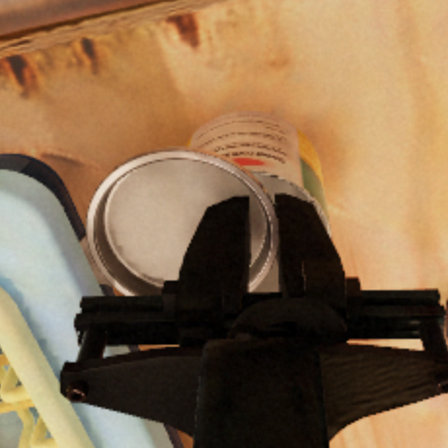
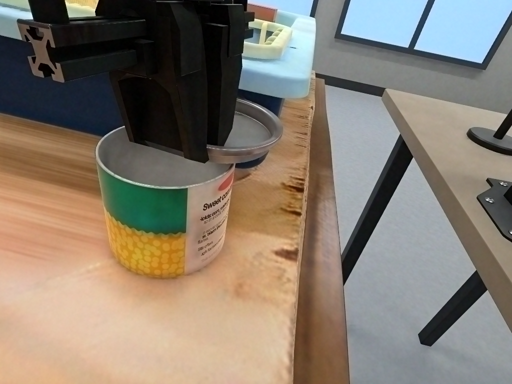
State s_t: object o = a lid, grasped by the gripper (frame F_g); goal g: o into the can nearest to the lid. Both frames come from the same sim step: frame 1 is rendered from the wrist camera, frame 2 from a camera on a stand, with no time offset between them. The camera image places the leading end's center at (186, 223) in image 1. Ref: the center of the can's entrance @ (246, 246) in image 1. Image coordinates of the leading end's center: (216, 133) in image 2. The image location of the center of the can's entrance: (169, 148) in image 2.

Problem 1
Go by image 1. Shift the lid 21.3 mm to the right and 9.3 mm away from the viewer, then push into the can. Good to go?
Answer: Yes. It's already straight, so go ahead.
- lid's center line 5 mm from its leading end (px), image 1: (184, 231)
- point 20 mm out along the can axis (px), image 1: (244, 280)
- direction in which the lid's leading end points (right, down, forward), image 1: [-0.02, -0.44, 0.90]
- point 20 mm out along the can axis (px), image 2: (169, 105)
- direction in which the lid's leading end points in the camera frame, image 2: [-0.17, 0.79, 0.59]
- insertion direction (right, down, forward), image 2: [-0.16, 0.80, 0.58]
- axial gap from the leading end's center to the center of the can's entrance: 4.6 mm
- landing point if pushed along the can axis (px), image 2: (215, 141)
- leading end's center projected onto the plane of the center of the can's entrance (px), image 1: (187, 216)
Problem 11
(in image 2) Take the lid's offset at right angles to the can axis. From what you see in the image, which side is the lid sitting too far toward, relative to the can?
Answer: The right
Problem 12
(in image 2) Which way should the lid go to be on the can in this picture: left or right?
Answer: left
